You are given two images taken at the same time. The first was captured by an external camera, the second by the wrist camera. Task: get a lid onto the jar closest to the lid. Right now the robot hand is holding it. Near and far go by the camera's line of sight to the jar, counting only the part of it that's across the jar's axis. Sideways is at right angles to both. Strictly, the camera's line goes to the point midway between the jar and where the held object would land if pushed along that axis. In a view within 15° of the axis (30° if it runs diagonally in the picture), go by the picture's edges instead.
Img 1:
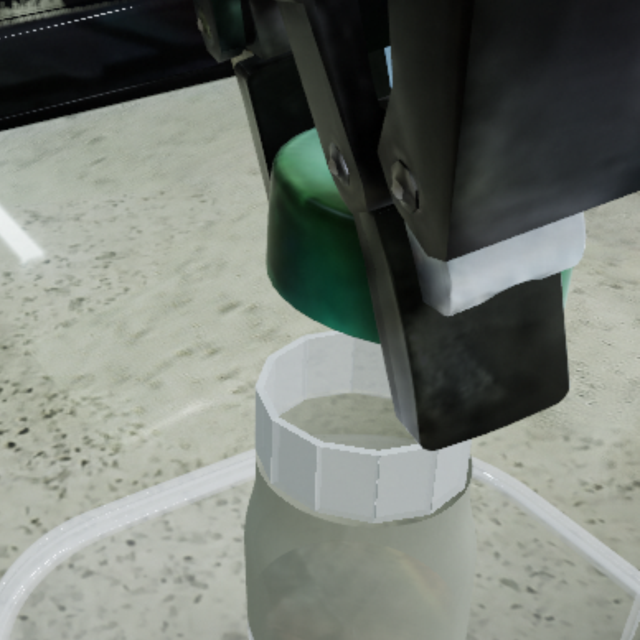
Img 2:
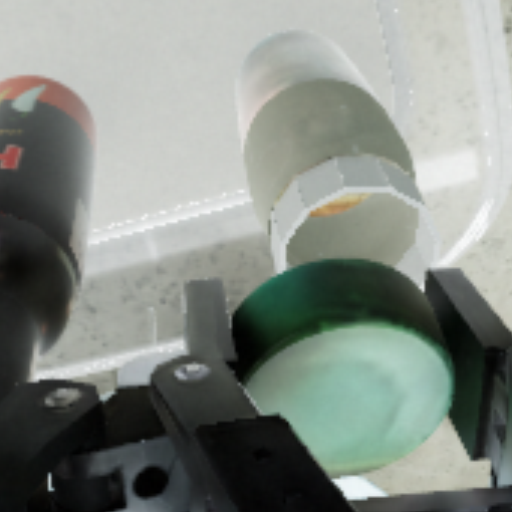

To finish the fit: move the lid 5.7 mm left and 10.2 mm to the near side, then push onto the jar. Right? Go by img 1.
Not yet. That move goes the wrong way. Swing the lid's tail end 2 deg left, pivoting on its leading end. Shift the lid 5.7 mm left and 10.2 mm to the far side. Then push it straight on.
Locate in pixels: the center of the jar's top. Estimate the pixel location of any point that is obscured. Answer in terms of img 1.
(365, 386)
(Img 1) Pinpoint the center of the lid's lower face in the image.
(411, 279)
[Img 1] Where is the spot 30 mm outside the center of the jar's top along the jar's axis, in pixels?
(376, 228)
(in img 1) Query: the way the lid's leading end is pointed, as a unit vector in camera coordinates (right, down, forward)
[0.02, 0.86, 0.52]
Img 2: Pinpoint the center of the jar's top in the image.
(360, 259)
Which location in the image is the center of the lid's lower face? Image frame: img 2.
(327, 343)
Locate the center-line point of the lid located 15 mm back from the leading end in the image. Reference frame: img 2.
(341, 399)
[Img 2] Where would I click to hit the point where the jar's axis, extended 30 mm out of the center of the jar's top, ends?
(390, 347)
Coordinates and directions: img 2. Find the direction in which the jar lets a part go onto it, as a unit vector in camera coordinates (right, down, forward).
[0.00, -0.59, 0.81]
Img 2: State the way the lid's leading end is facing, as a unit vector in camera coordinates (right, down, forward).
[-0.01, -0.63, 0.78]
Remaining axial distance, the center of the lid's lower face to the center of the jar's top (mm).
27.2 mm
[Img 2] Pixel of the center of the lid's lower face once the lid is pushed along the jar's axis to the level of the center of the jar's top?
(307, 264)
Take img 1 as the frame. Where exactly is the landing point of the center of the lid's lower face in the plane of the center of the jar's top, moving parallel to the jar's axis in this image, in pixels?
(398, 426)
